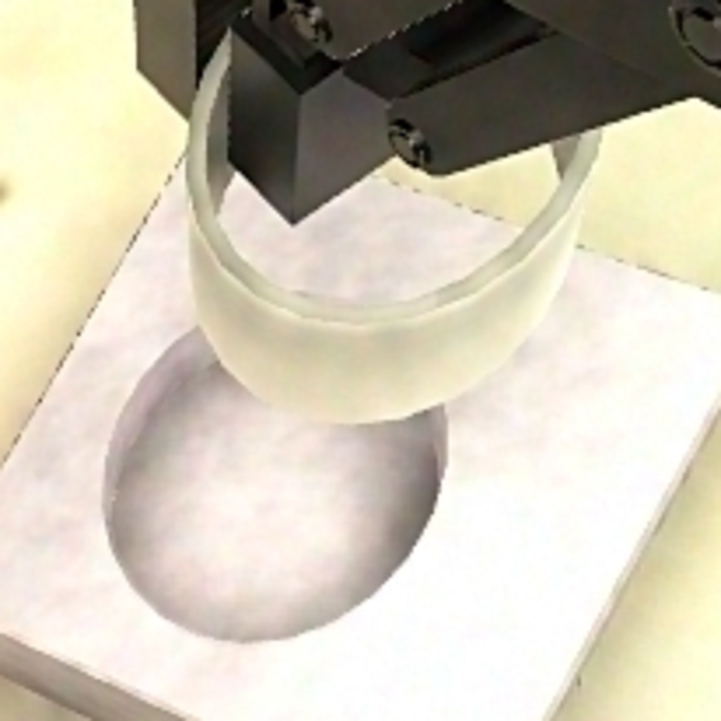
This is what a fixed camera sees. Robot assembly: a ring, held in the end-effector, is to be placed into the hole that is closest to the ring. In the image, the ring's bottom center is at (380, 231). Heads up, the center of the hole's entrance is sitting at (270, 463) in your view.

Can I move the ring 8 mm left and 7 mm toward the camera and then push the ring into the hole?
Yes. It's already straight, so go ahead.
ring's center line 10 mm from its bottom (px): (387, 167)
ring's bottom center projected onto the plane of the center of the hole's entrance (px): (364, 395)
